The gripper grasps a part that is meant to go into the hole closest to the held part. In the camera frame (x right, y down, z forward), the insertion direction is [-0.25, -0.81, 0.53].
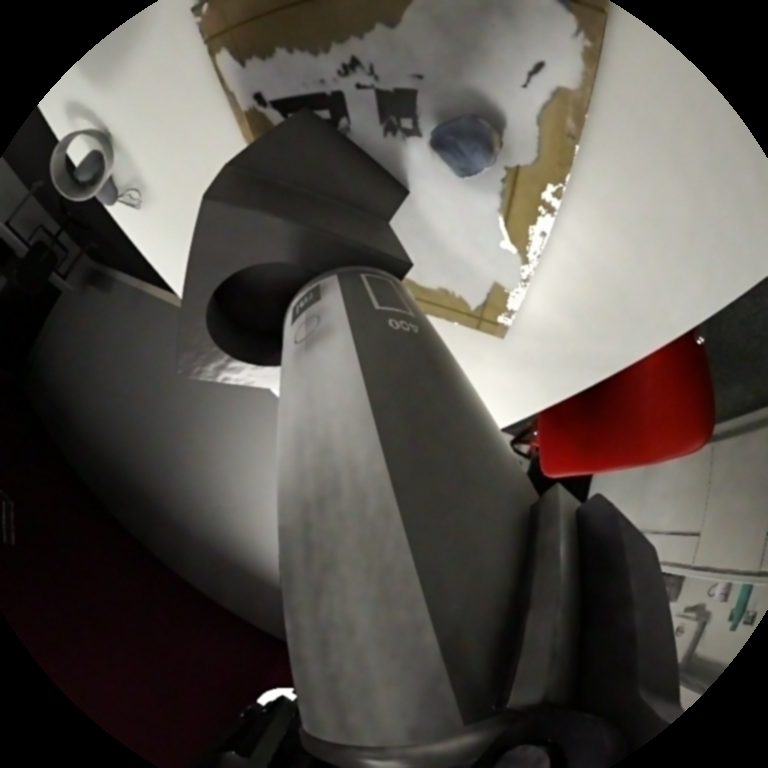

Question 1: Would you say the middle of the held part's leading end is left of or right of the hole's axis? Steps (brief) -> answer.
Leading end at (353, 332), hole at (275, 322)
Gap along the axis ≈ 9.3 mm
Pushed straight in, it lands at (349, 319)
Its miss has a component of 74.7 px right
Scale that way ≈ 2.08 px/mm
Offset = 74.7 / 2.08 = 35.9 mm
Answer: Right
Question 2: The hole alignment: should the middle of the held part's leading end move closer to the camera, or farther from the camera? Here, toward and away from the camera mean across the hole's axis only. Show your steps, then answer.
Leading end at (353, 332), hole at (275, 322)
Gap along the axis ≈ 9.3 mm
Pushed straight in, it lands at (349, 319)
Its miss has a component of 8.6 px farther from the camera
Scale that way ≈ 1.51 px/mm
Offset = 8.6 / 1.51 = 5.7 mm
Answer: Closer
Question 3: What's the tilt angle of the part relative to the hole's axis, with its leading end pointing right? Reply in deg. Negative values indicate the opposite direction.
2
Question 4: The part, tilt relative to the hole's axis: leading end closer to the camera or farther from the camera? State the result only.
Farther
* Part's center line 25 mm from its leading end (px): (361, 363)
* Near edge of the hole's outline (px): (260, 263)
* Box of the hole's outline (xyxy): [205, 262, 344, 366]
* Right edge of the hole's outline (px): (344, 311)
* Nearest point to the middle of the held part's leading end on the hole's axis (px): (275, 336)
